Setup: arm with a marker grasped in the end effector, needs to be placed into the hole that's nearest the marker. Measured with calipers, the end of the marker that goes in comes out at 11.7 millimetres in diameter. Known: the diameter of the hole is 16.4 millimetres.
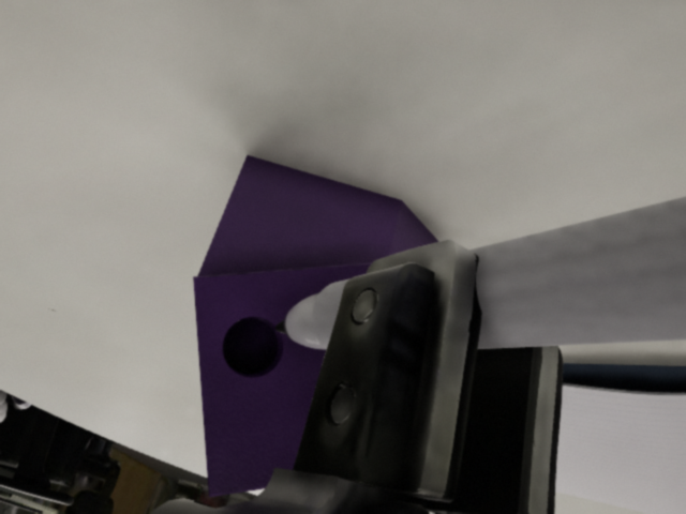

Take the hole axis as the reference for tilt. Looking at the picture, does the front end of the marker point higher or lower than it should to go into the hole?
lower

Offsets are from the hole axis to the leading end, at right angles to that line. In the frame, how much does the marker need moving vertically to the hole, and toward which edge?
5.1 mm, toward the bottom edge

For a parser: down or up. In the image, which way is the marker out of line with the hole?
up

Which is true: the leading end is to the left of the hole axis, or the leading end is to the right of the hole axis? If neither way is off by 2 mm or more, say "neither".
right

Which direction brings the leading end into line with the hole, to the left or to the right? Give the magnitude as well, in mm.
left, 6.0 mm

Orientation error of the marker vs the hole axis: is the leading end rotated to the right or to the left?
left

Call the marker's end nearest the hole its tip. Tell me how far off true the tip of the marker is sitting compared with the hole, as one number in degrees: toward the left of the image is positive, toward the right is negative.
24°
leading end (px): [280, 327]
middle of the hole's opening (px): [253, 346]
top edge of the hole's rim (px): [253, 316]
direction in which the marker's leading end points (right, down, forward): [-0.58, 0.16, 0.80]
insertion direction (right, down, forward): [-0.20, 0.13, 0.97]

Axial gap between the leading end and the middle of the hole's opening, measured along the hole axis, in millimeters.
Hard to tell when looking along the axis: roughly 6 to 24 mm. A look from the side would settle it.
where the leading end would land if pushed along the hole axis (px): [275, 328]
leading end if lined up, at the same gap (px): [256, 347]
